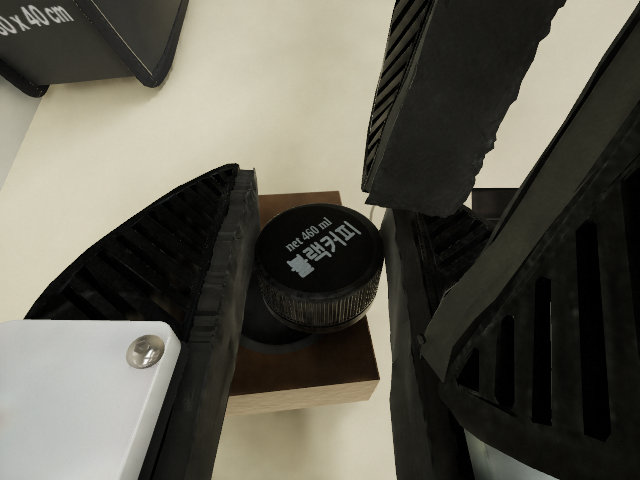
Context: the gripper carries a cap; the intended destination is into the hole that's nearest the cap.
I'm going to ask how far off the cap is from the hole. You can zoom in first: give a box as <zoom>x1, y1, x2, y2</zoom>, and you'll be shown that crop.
<zoom>170, 140, 510, 480</zoom>
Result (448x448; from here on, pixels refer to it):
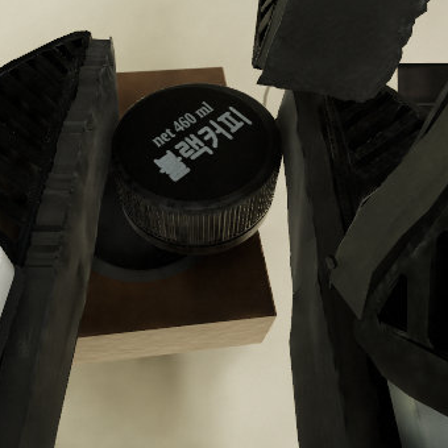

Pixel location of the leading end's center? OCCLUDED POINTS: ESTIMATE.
(197, 186)

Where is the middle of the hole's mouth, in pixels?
(147, 197)

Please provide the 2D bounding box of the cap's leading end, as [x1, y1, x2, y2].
[120, 131, 273, 255]

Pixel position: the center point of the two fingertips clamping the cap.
(198, 75)

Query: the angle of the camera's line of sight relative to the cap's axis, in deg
36

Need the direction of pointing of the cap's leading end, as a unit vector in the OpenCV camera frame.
[-0.01, 0.68, 0.73]

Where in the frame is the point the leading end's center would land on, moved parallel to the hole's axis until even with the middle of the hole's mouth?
(196, 200)

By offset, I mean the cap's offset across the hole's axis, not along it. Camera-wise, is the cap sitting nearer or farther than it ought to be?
nearer

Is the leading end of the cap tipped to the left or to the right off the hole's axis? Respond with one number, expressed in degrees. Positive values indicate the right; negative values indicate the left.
1

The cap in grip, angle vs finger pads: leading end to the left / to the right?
Right

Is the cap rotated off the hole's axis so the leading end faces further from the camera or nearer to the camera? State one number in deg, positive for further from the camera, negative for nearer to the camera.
-4

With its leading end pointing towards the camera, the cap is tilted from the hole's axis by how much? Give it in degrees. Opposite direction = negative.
4
